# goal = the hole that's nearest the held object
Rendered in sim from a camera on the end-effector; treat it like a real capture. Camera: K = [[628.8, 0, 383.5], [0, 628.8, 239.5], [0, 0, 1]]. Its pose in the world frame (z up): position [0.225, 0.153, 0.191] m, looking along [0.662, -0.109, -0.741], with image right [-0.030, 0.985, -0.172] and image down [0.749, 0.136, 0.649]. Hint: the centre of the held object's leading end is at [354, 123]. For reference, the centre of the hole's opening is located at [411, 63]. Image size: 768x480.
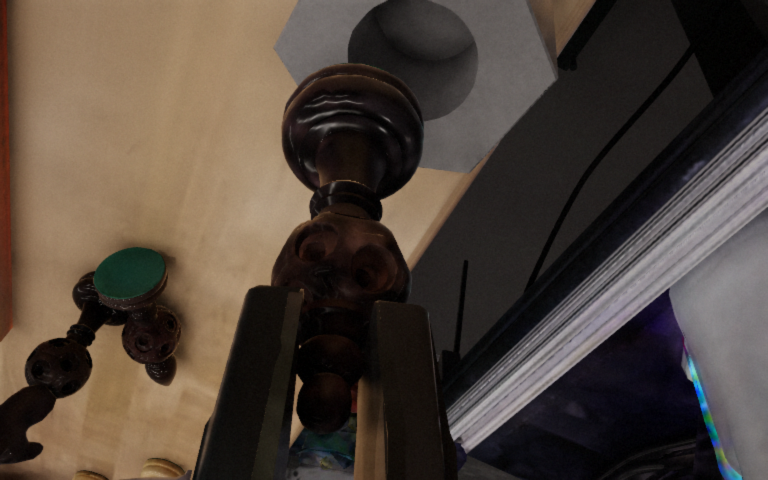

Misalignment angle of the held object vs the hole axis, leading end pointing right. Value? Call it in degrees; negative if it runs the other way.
-9
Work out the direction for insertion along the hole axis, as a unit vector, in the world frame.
[0.00, 0.00, -1.00]
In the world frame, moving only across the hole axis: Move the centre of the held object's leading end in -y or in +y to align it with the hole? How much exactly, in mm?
+y, 7.6 mm
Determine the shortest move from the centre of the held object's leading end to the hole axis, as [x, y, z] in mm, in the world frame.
[0.6, 7.6, 0.0]
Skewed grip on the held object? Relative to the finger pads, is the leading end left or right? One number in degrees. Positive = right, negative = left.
1
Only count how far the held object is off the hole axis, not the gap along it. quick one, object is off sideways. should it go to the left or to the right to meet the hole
to the right
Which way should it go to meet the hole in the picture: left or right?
Right
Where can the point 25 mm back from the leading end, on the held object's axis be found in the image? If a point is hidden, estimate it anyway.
[346, 201]
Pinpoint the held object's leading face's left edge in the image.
[285, 104]
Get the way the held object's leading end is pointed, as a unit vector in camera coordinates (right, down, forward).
[0.02, -0.68, 0.73]
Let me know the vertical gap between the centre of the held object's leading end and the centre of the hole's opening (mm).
30.9 mm
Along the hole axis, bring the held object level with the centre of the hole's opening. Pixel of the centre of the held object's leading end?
[380, 58]
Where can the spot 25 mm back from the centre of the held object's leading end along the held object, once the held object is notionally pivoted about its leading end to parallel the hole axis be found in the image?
[324, 197]
